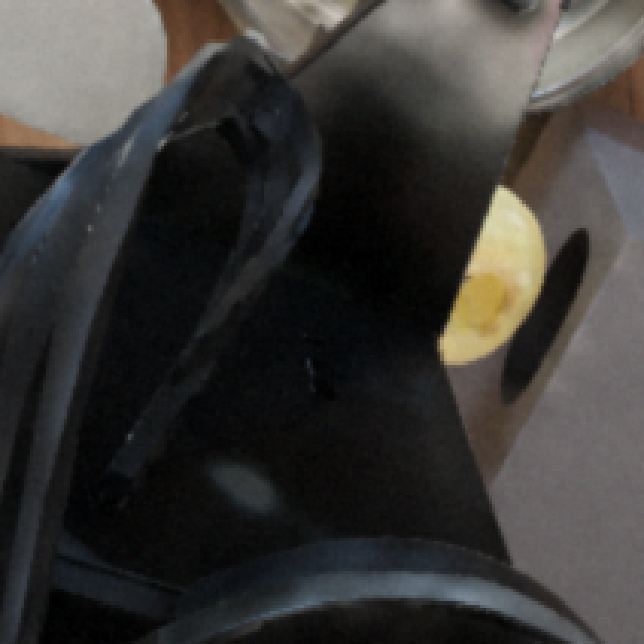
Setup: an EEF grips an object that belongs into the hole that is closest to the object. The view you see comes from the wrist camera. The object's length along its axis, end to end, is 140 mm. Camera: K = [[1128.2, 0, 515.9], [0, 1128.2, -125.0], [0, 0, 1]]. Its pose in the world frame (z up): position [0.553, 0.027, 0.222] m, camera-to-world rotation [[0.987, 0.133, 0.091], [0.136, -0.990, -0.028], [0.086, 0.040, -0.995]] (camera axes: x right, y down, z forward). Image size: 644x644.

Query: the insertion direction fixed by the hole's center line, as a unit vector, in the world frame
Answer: [0.94, -0.35, 0.00]
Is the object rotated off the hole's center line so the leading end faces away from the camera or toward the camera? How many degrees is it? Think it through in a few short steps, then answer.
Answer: If it were straight, the object would be seen about 75° from end-on
It's seen about 68° from end-on
Its tail end leans 75 - 68 = 7° toward the camera, so its leading end points away from the camera
Final answer: Away, 7°
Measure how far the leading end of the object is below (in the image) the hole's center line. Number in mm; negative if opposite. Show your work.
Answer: Leading end at [528, 302], hole at [544, 314]
Gap along the axis ≈ 3.0 mm
Pushed straight in, it lands at [546, 311]
Its miss has a component of 4.5 px up in the image
Scale that way ≈ 7.24 px/mm
Offset = 4.5 / 7.24 = 0.6 mm
Final answer: -0.6
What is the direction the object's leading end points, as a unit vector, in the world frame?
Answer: [0.92, -0.37, -0.12]
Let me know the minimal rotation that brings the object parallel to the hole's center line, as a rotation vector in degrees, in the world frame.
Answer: [-2, -7, 2]
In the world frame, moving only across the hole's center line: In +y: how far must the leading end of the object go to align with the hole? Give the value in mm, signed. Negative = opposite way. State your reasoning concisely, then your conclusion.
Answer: Move down in the image ≈ 0.6 mm, along [-0.33, -0.89, 0.32]
Move away from the camera ≈ 0.4 mm, along [-0.11, -0.30, -0.95]
y: 0.6 × -0.89 + 0.4 × -0.3 = -0.7 mm
Final answer: -0.7
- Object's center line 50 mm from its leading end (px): [218, 153]
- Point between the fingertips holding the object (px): [253, 166]
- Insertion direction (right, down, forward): [0.88, 0.47, 0.09]
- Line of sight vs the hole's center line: 74°
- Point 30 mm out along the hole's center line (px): [361, 224]
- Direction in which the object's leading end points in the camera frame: [0.85, 0.49, 0.21]
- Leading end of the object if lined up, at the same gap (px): [526, 305]
